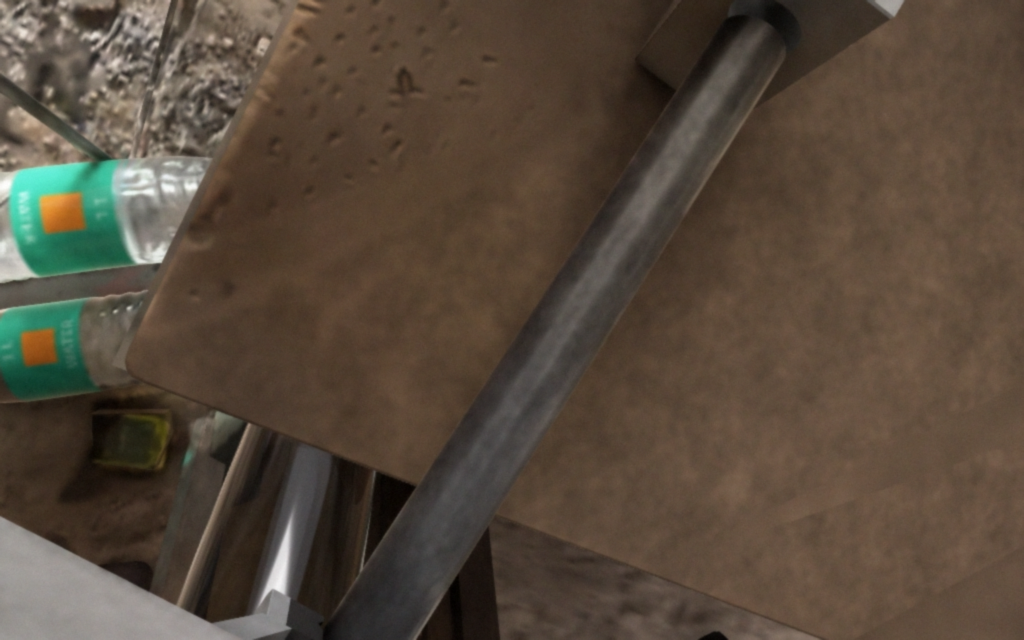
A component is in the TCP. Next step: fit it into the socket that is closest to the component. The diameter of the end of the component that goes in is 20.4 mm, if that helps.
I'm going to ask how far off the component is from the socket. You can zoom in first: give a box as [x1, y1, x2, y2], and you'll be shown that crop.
[620, 0, 940, 320]
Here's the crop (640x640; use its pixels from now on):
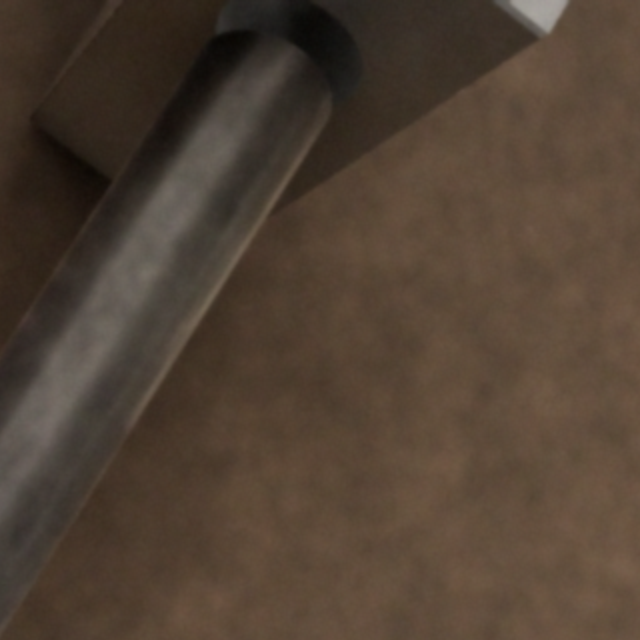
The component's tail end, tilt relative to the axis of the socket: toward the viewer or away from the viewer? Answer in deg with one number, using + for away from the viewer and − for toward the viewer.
-1
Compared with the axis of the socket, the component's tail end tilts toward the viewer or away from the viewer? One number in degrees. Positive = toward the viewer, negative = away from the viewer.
1
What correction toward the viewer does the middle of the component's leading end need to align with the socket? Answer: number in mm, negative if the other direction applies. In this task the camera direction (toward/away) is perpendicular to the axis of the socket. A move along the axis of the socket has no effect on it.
3.7
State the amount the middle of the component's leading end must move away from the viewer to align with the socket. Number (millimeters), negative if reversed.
-3.7
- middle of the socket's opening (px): [287, 51]
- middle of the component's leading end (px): [264, 83]
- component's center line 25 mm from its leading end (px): [173, 224]
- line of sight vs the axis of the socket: 54 degrees
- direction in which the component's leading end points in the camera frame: [0.55, -0.83, 0.12]
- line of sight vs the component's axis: 54 degrees
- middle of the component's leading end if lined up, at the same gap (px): [276, 69]
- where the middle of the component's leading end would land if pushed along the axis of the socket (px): [276, 65]
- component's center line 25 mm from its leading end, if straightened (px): [173, 227]
